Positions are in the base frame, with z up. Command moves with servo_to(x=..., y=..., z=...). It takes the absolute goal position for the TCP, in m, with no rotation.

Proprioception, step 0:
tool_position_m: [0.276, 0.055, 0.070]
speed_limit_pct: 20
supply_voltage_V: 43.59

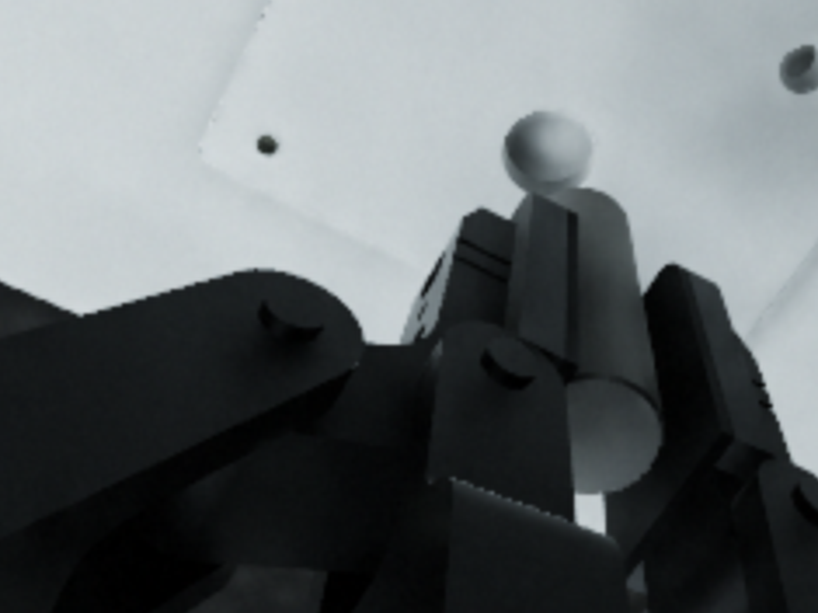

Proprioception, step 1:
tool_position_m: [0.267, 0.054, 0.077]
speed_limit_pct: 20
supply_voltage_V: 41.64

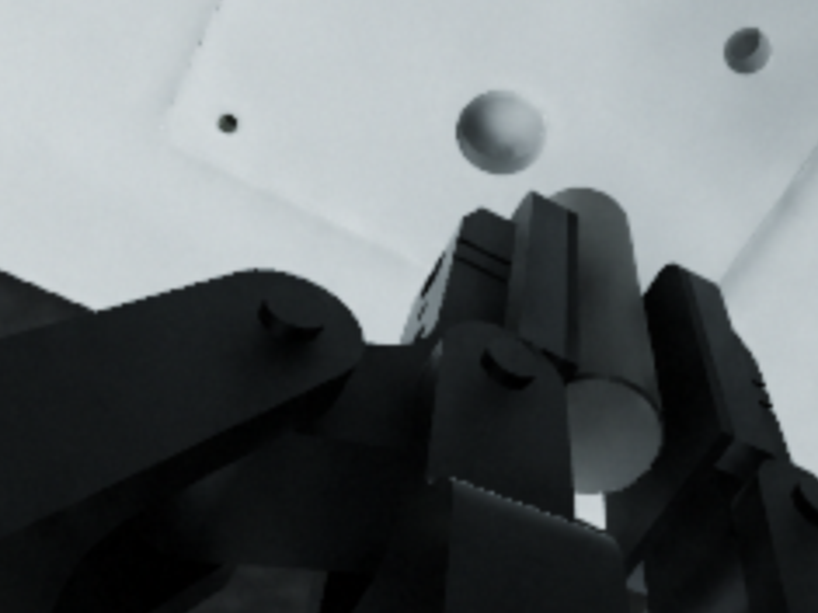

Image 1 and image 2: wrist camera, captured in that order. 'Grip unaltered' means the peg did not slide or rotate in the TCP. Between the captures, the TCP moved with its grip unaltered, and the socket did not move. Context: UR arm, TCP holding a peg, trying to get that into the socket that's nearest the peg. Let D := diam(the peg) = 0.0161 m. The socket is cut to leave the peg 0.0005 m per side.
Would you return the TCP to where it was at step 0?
servo_to(x=0.276, y=0.055, z=0.070)
